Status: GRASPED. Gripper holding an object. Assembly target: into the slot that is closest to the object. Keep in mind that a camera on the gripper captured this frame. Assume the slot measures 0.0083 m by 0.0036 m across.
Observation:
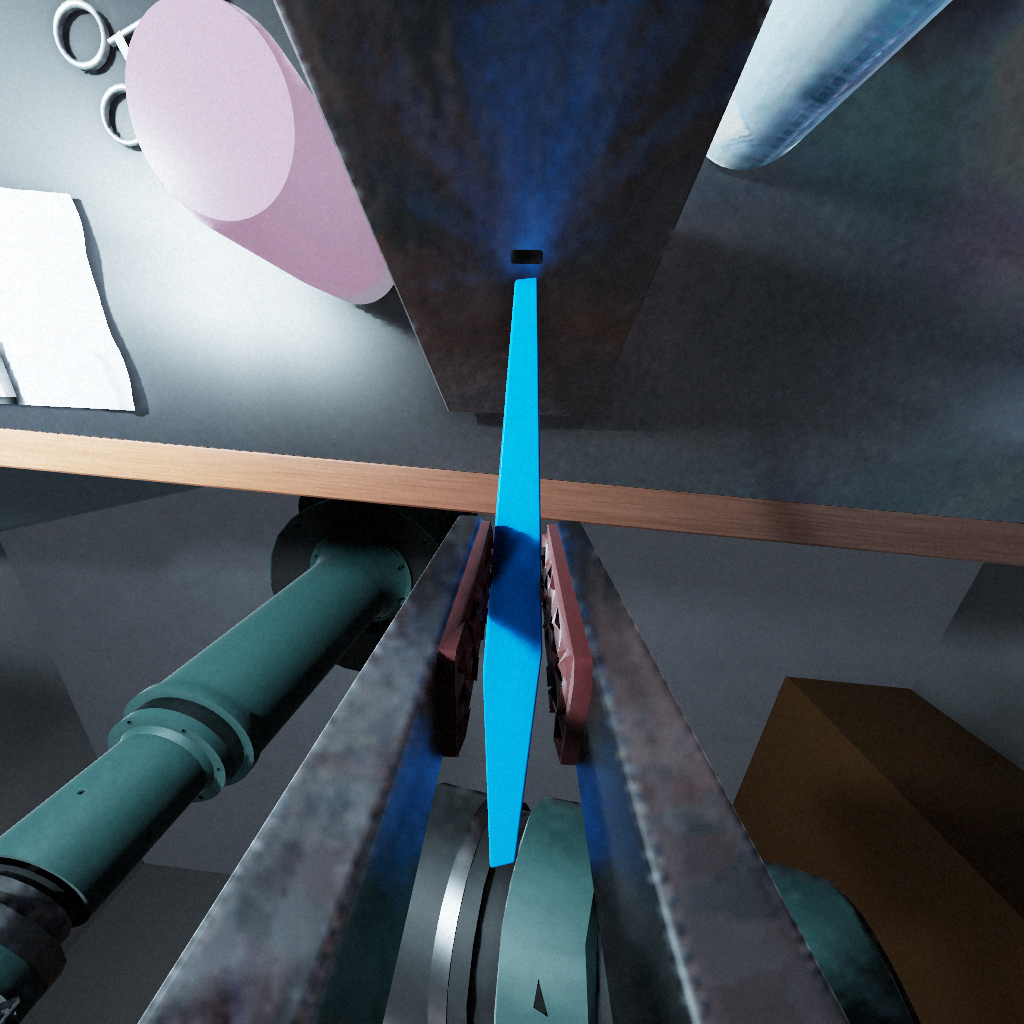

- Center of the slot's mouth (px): (526, 257)
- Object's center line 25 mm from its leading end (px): (523, 366)
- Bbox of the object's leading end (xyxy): [515, 276, 537, 284]
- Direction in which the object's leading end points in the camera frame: [0.04, -0.99, 0.13]
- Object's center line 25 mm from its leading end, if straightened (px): (521, 360)
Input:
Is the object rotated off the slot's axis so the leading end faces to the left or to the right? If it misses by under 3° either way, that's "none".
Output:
none
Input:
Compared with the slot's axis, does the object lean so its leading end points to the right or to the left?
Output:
Left
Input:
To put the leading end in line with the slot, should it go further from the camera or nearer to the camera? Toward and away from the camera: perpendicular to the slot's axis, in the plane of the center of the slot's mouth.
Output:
Nearer
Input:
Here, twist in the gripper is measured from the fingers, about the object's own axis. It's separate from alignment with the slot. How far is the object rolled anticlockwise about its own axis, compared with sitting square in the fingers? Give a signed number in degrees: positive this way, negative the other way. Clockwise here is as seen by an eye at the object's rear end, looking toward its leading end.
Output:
-2
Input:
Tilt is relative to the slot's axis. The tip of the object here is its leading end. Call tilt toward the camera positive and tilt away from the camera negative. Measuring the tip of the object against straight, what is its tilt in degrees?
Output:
+5°
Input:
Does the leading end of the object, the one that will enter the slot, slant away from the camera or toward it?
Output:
toward
